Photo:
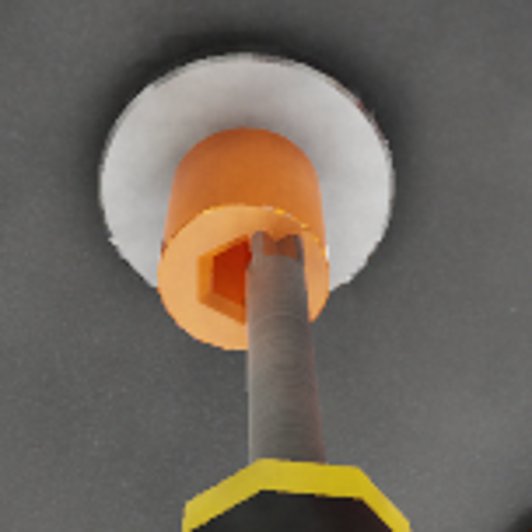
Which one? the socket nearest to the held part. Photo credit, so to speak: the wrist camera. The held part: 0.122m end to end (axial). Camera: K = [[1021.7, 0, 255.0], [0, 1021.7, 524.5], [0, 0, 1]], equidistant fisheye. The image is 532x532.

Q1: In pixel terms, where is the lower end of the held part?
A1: (274, 248)
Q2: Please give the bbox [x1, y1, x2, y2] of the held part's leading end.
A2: [247, 225, 301, 271]
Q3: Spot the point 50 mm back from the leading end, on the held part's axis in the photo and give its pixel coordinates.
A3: (286, 453)
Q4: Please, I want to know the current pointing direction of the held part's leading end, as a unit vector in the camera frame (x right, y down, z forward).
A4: [-0.01, -0.70, 0.71]
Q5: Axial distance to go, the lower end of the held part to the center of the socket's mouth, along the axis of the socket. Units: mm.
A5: 0.3 mm
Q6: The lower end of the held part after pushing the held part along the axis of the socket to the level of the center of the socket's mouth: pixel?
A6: (274, 247)
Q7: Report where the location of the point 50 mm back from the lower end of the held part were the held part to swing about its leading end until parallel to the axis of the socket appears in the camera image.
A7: (279, 453)
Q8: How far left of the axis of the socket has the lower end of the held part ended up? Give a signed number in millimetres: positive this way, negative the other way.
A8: -4.9
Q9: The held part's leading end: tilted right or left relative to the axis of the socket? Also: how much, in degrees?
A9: Left, 1°
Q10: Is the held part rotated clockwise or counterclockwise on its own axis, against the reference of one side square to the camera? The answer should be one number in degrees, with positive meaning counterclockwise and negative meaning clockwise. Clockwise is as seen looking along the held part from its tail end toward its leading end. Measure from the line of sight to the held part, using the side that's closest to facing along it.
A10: -11
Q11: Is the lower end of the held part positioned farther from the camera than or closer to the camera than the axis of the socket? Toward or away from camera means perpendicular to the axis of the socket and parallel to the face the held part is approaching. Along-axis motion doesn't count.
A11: Closer
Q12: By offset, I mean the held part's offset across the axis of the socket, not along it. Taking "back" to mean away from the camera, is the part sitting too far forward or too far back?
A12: too far forward
